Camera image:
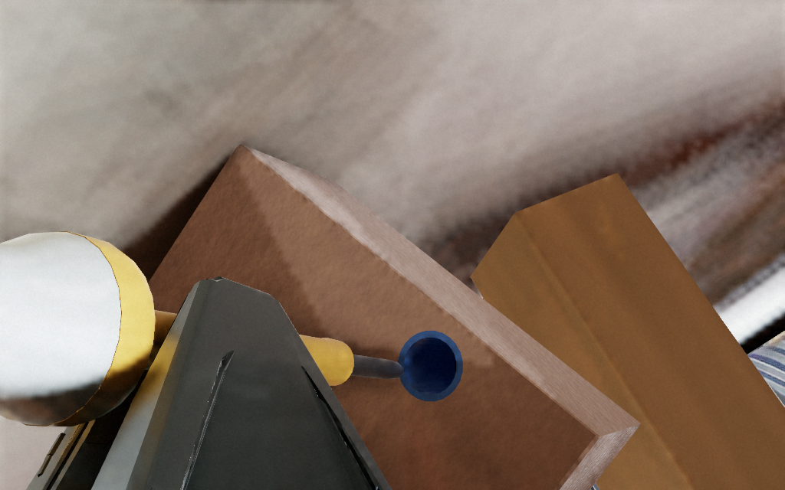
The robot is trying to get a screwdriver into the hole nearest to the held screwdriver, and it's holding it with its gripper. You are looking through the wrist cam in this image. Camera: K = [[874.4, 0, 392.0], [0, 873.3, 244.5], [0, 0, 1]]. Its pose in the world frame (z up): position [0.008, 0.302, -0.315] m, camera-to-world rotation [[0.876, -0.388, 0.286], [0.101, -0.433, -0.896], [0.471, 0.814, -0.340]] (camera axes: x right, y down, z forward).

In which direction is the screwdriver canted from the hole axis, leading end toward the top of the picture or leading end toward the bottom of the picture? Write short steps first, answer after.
Leading end at (402, 371)
50 mm back along its center line: (193, 345)
If it were straight, that would be at (202, 370)
The difference has a component of 25.6 px toward the top of the picture
At about 9.78 px/mm, that's 25.6 / 9.78 = 2.6 mm
Its rear end leans asin(2.6 / 50) = 3° that way, so its leading end points toward the bottom of the picture
Final answer: Down
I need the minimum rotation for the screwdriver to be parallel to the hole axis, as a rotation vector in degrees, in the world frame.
[3, 2, 0]
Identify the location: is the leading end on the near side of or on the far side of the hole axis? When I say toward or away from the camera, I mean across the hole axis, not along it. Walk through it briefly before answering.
Leading end at (402, 371), hole at (429, 365)
Gap along the axis ≈ 4.7 mm
Pushed straight in, it lands at (414, 371)
Its miss has a component of 14.8 px to the far side
Scale that way ≈ 5.83 px/mm
Offset = 14.8 / 5.83 = 2.5 mm
Final answer: Far side
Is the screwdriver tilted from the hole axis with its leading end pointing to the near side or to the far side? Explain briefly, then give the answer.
If it were straight, the screwdriver would be seen about 24° from end-on
It's seen about 26° from end-on
Its rear end leans 26 - 24 = 2° to the far side, so its leading end points to the near side
Final answer: Near side
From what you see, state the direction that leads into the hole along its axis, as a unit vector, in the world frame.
[0.57, -0.82, 0.00]
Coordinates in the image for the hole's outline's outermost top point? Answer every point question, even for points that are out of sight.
(429, 337)
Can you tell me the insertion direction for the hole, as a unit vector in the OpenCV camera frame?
[0.42, 0.13, 0.90]
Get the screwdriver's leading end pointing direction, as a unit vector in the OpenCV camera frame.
[0.44, 0.18, 0.88]
